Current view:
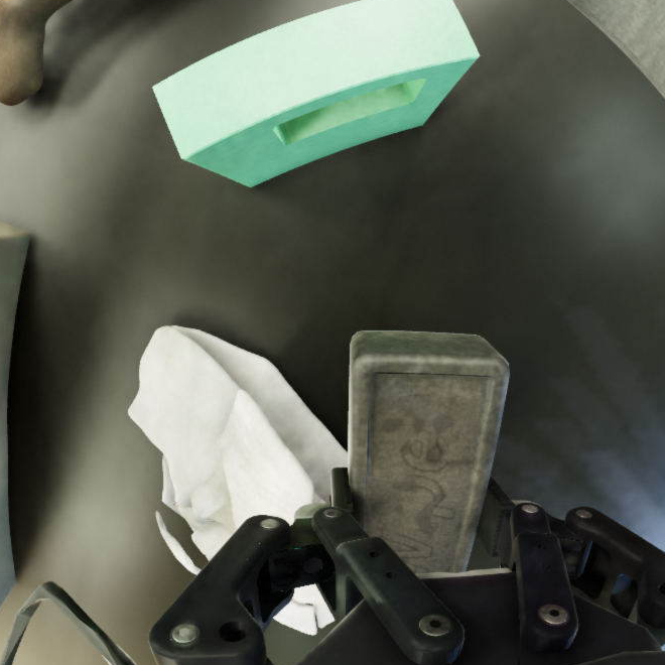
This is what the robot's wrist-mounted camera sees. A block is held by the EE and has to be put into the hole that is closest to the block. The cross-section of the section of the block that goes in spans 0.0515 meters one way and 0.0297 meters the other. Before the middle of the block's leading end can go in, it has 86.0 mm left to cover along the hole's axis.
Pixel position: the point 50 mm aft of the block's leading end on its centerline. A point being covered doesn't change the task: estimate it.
(415, 467)
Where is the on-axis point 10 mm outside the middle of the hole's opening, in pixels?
(359, 134)
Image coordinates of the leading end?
(428, 340)
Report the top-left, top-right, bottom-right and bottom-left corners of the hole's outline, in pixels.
(271, 127), (428, 76), (413, 103), (284, 146)
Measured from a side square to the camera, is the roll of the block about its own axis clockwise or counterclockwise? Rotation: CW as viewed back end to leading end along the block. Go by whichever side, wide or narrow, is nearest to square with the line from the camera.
Clockwise
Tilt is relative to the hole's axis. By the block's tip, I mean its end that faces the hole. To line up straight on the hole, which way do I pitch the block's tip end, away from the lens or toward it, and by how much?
Toward the lens, 2°
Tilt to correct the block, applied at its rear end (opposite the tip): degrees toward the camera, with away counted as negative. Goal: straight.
-2°
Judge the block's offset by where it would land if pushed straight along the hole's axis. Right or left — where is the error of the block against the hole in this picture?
Left
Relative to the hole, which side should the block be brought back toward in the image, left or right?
Right
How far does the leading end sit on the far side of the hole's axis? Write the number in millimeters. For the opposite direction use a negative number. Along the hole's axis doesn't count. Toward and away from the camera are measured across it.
-24
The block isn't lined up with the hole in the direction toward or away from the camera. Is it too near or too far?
Too near
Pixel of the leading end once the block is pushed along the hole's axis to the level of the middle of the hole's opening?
(334, 96)
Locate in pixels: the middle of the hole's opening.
(349, 111)
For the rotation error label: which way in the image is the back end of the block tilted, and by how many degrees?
Left, 22°
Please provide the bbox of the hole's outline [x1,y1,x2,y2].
[271, 76, 428, 146]
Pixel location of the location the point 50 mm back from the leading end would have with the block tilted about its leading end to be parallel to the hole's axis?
(465, 459)
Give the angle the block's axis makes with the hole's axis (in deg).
23°
